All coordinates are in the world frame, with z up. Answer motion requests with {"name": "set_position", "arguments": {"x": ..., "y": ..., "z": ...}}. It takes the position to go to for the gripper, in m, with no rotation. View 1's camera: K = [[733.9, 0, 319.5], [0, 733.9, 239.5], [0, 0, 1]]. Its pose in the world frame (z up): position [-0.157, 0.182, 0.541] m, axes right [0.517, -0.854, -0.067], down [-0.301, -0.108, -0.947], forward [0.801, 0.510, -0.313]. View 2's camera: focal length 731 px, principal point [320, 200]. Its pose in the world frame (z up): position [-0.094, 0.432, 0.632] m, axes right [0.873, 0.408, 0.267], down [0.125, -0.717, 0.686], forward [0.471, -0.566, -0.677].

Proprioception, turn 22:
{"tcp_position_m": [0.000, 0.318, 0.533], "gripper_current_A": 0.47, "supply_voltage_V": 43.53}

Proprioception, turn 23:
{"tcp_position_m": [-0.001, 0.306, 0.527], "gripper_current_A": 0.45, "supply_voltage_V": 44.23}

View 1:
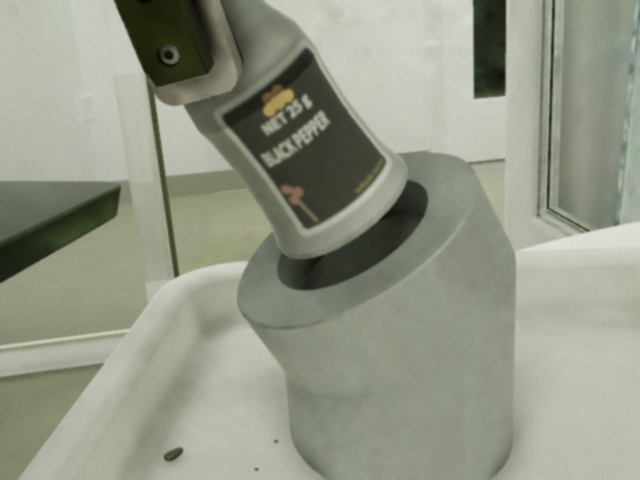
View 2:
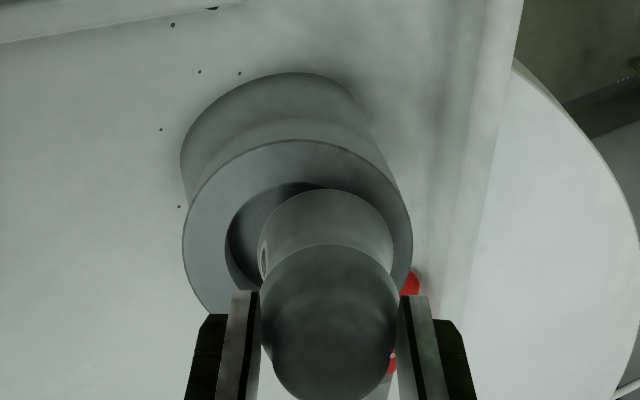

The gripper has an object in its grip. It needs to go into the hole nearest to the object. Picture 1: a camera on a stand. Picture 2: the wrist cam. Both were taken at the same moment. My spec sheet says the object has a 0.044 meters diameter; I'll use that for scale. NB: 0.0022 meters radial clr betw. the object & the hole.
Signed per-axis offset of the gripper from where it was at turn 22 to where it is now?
[-0.001, -0.012, -0.006]

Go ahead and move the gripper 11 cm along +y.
{"name": "set_position", "arguments": {"x": -0.001, "y": 0.416, "z": 0.527}}
